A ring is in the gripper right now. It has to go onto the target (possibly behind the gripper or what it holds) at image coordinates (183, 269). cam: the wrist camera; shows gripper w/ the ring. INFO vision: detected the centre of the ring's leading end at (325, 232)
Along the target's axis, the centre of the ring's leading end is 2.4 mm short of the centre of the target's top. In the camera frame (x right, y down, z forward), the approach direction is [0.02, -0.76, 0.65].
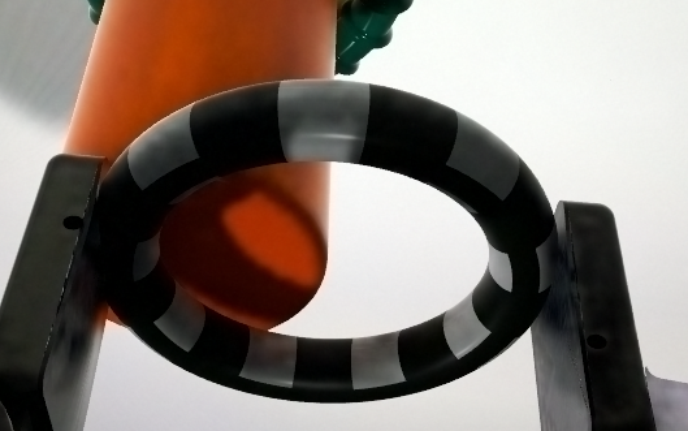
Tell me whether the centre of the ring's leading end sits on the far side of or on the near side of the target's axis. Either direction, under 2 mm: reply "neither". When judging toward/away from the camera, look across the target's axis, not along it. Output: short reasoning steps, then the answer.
Leading end at (325, 232), target at (183, 269)
Gap along the axis ≈ 2.4 mm
Pushed straight on, it lands at (326, 219)
Its miss has a component of 65.5 px to the near side
Scale that way ≈ 4.64 px/mm
Offset = 65.5 / 4.64 = 14.1 mm
Answer: near side
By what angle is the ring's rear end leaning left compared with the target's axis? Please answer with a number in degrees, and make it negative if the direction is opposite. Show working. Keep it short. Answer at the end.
Leading end at (325, 232)
10 mm back along its center line: (322, 293)
If it were straight, that would be at (321, 293)
The difference has a component of 0.7 px right
At about 7.9 px/mm, that's 0.7 / 7.9 = 0.1 mm
Its rear end leans asin(0.1 / 10) = 1° that way, so its leading end points left
Answer: -1
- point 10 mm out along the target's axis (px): (174, 327)
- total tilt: 1°
